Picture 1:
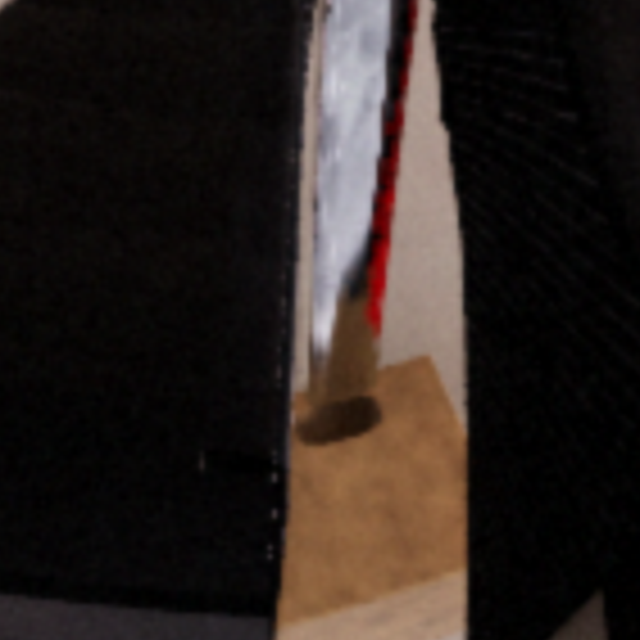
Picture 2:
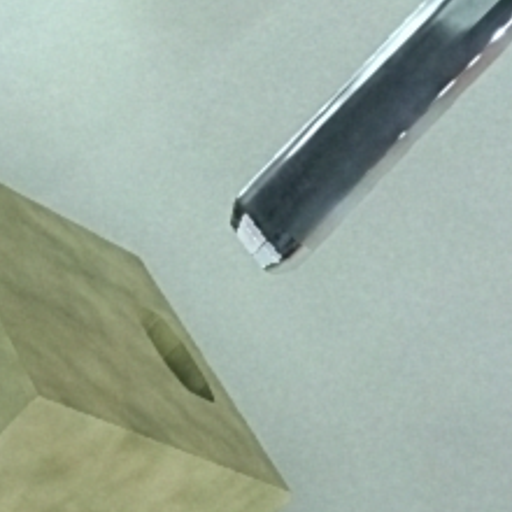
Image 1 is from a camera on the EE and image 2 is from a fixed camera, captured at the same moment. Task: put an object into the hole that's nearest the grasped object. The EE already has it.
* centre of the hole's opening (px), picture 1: [337, 419]
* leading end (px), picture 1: [339, 393]
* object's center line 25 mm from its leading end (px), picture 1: [345, 313]
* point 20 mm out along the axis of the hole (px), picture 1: [341, 364]
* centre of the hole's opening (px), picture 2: [173, 351]
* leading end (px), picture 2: [251, 248]
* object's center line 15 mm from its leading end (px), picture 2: [354, 140]
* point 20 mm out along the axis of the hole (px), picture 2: [306, 214]
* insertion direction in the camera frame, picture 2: [-0.67, 0.70, 0.24]
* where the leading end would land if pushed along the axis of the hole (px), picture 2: [160, 341]
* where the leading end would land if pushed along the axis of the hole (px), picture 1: [336, 430]

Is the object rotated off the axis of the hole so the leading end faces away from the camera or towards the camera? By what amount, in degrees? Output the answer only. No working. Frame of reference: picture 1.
0.3° away

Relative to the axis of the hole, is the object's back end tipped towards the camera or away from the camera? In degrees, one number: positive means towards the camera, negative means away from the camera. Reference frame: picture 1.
0.3

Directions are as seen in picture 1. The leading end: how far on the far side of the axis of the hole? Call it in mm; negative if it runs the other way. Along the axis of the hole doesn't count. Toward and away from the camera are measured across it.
-2

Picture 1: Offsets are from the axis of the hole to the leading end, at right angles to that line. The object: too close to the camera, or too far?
Too close

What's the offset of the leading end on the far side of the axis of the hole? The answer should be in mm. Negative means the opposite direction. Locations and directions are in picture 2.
-1
